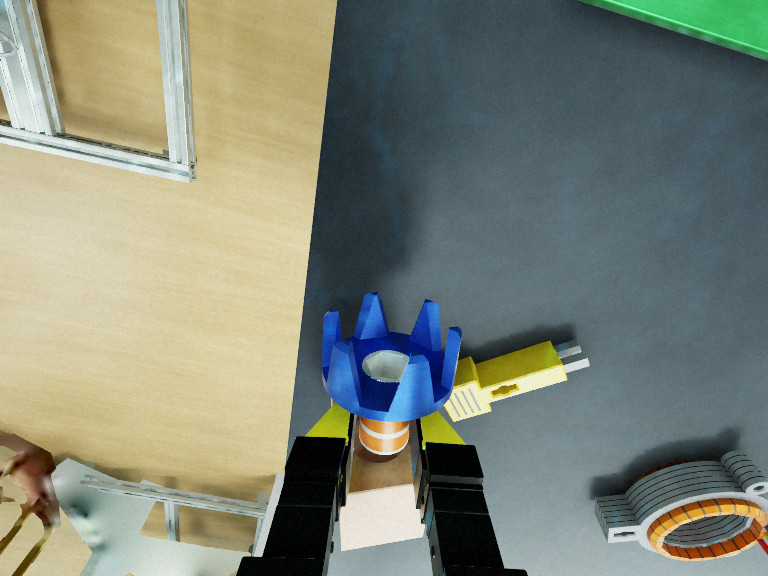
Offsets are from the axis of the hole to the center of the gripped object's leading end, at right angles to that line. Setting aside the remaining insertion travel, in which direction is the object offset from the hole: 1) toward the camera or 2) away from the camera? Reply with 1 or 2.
1

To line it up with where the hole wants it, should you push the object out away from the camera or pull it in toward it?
Push out

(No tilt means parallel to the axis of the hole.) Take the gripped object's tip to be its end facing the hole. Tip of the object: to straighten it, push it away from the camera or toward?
Away

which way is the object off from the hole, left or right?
right

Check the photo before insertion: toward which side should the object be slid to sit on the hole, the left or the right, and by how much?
The left, 3 mm
